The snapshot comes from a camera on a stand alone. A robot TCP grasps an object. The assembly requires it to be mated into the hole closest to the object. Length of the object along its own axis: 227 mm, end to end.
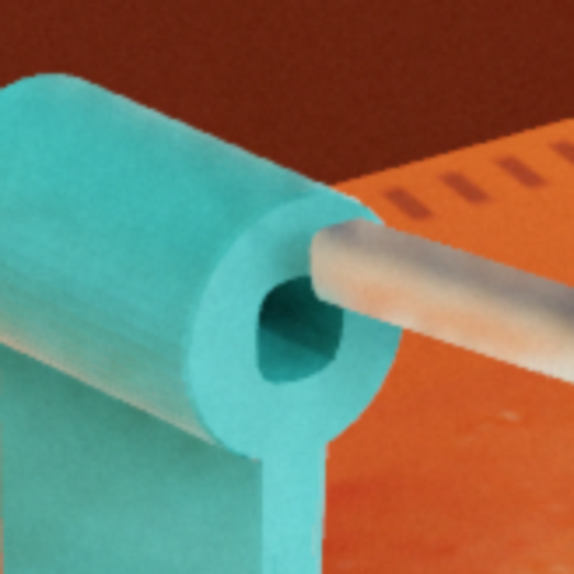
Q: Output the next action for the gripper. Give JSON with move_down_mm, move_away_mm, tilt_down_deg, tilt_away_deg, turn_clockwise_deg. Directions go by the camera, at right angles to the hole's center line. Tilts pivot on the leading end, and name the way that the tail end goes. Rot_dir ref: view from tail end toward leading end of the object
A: {"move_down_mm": 5.2, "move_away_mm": 4.8, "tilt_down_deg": 4, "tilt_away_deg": 3, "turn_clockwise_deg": 0}
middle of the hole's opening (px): [299, 328]
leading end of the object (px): [336, 257]
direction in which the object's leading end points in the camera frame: [-0.68, -0.22, 0.70]
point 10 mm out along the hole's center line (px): [396, 373]
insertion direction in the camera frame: [-0.68, -0.29, 0.67]
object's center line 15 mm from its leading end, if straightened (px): [486, 324]
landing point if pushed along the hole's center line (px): [283, 233]
